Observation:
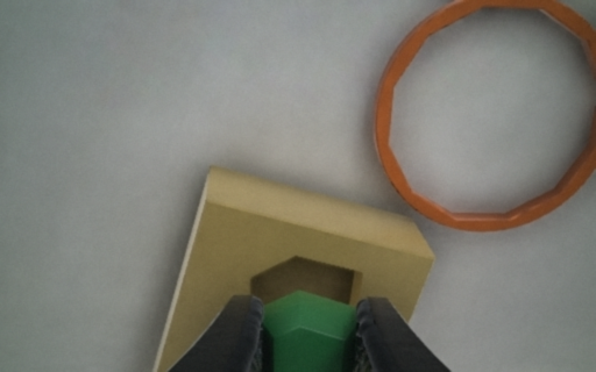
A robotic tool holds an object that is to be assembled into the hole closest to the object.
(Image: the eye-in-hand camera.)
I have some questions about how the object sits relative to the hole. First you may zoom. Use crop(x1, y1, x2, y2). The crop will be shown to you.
crop(220, 162, 430, 372)
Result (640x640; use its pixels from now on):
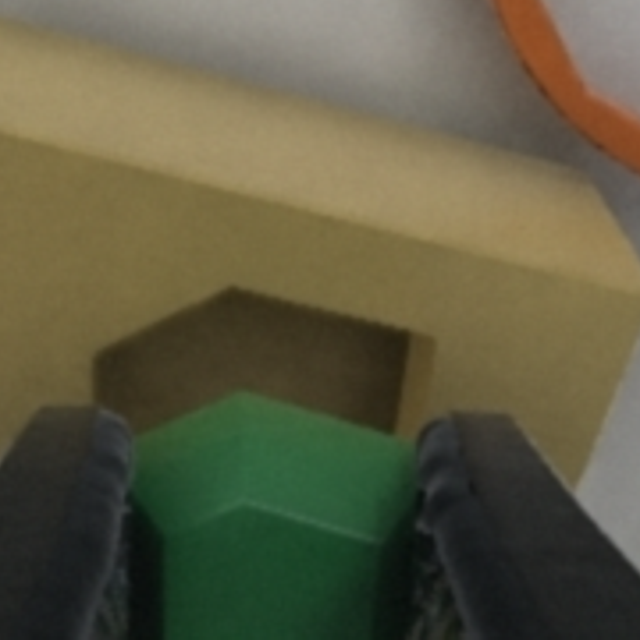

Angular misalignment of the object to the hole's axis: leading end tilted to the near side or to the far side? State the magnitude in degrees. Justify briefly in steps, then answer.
Leading end at (265, 502)
10 mm back along its center line: (265, 569)
If it were straight, that would be at (281, 594)
The difference has a component of 25.5 px to the near side
At about 14.94 px/mm, that's 25.5 / 14.94 = 1.7 mm
Its rear end leans asin(1.7 / 10) = 10° that way, so its leading end points to the far side
Answer: 10° to the far side

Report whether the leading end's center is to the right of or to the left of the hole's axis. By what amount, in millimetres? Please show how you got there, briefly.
Leading end at (265, 502), hole at (254, 433)
Gap along the axis ≈ 7.9 mm
Pushed straight in, it lands at (254, 437)
Its miss has a component of 1.1 px left
Scale that way ≈ 15.37 px/mm
Offset = 1.1 / 15.37 = 0.1 mm
Answer: 0.1 mm left
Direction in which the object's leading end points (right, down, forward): [0.01, -0.18, 0.98]
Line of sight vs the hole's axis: 30°
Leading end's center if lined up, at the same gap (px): (265, 497)
